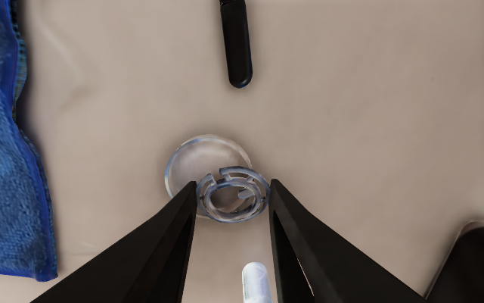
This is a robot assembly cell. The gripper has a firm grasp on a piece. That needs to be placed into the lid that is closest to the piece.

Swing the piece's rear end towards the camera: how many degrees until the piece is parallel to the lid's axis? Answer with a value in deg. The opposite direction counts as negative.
16
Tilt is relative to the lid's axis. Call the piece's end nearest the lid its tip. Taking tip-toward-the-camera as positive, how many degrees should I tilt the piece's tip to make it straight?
-16 degrees
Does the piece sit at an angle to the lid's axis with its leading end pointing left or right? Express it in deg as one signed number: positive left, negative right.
2
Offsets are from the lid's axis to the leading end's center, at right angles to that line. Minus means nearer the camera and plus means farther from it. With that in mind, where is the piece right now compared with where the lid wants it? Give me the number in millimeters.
+2.8 mm
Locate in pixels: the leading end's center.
(231, 195)
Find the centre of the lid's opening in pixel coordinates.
(209, 181)
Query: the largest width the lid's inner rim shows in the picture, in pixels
84 px
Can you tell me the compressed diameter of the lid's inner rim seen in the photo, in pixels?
74 px
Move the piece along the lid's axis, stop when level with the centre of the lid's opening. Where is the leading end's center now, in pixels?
(231, 188)
